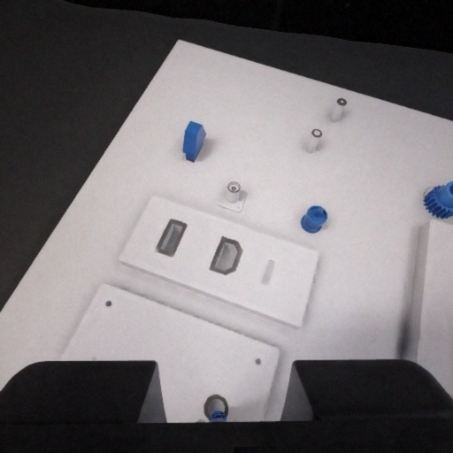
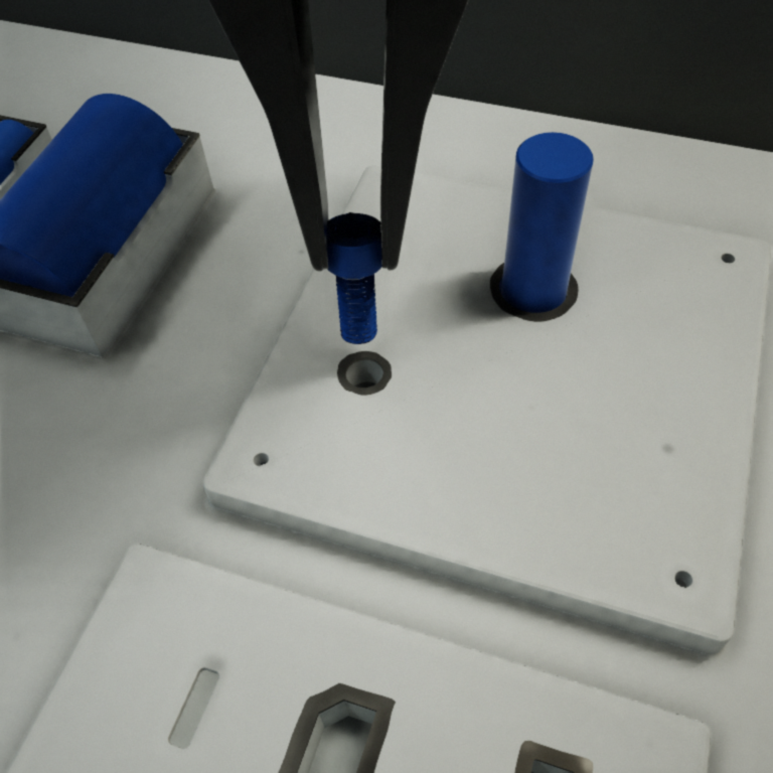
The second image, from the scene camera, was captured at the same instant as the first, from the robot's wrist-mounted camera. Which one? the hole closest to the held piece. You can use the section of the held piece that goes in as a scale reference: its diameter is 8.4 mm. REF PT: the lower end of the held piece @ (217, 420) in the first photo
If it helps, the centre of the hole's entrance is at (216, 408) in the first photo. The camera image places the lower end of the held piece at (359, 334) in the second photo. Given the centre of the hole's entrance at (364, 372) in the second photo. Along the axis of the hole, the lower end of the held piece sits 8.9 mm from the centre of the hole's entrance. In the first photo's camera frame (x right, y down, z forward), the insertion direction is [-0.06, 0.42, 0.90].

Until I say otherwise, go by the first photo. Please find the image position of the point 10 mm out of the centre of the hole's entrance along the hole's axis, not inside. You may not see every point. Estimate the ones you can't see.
(216, 409)

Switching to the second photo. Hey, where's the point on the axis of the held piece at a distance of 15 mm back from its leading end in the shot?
(356, 280)

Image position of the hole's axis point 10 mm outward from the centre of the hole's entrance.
(361, 346)

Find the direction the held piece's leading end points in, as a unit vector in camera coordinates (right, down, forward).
[0.02, 0.72, 0.69]

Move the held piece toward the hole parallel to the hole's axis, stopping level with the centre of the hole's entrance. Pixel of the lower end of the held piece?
(361, 357)

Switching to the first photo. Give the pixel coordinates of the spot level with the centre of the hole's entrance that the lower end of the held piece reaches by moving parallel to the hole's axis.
(217, 418)

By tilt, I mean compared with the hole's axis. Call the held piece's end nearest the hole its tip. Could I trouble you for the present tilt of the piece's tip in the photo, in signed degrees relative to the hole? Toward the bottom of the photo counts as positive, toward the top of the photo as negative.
-10.8°

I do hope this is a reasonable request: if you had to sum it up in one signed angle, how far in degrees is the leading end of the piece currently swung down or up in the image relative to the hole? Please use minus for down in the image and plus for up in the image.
+10.8°

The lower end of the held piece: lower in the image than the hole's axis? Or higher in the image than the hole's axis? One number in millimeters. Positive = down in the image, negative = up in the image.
+4.4
